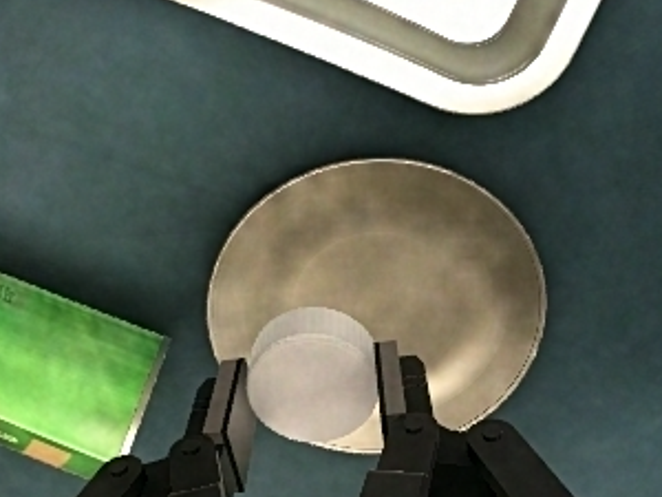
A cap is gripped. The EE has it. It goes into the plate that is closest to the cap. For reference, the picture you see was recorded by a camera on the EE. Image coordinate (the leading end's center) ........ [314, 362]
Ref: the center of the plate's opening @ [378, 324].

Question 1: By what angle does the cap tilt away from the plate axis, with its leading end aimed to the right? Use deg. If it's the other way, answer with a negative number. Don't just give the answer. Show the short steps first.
Leading end at [314, 362]
10 mm back along its center line: [313, 380]
If it were straight, that would be at [313, 381]
The difference has a component of 0.4 px to the left
At about 3.34 px/mm, that's 0.4 / 3.34 = 0.1 mm
Its rear end leans asin(0.1 / 10) = 1° that way, so its leading end points to the right
Final answer: 1
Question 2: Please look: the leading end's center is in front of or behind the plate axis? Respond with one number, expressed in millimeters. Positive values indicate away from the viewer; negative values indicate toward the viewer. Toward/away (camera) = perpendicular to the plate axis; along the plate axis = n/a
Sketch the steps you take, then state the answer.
Leading end at [314, 362], plate at [378, 324]
Gap along the axis ≈ 51.4 mm
Pushed straight in, it lands at [318, 283]
Its miss has a component of 42.6 px toward the viewer
Scale that way ≈ 2.29 px/mm
Offset = 42.6 / 2.29 = 18.6 mm
Final answer: -18.6
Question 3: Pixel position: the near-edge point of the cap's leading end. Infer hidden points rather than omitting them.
[311, 306]
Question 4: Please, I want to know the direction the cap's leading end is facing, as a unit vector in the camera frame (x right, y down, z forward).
[0.11, -0.50, 0.86]
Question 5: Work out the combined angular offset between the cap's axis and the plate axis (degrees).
1°
